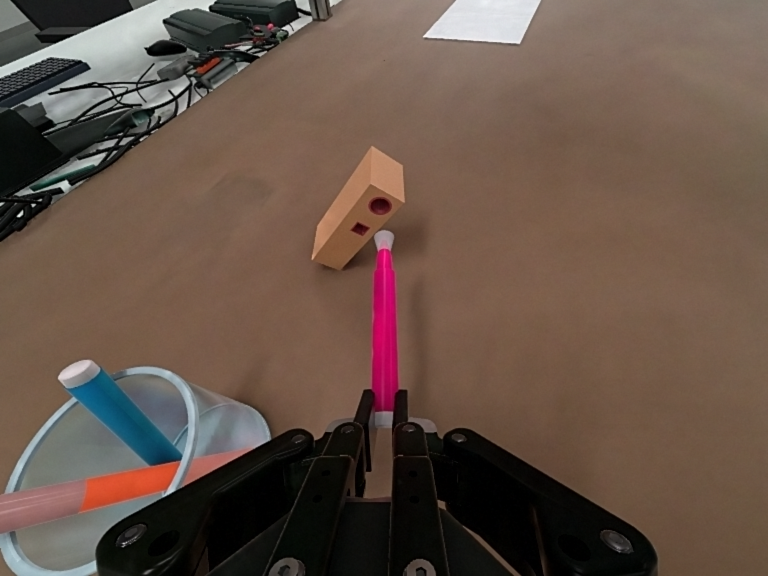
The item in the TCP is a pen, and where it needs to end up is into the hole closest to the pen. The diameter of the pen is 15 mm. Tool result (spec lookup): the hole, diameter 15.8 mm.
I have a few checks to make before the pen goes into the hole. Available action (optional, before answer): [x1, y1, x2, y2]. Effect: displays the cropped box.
[320, 170, 450, 300]
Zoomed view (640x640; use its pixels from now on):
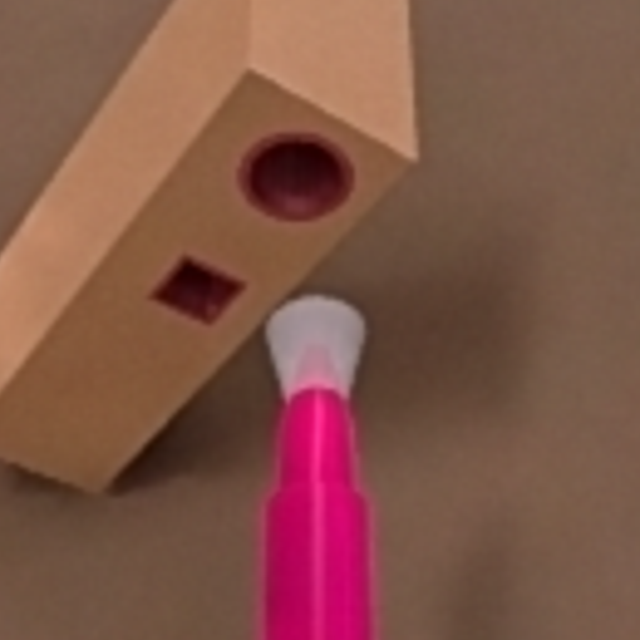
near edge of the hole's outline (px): [295, 140]
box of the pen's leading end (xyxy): [269, 289, 361, 352]
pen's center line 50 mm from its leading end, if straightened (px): [316, 602]
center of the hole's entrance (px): [295, 178]
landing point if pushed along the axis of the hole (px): [315, 170]
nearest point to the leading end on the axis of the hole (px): [294, 329]
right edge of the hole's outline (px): [343, 178]
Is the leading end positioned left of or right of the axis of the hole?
right
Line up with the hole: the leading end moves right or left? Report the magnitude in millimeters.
left, 3 mm
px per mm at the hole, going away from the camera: 4.7
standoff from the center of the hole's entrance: 34 mm
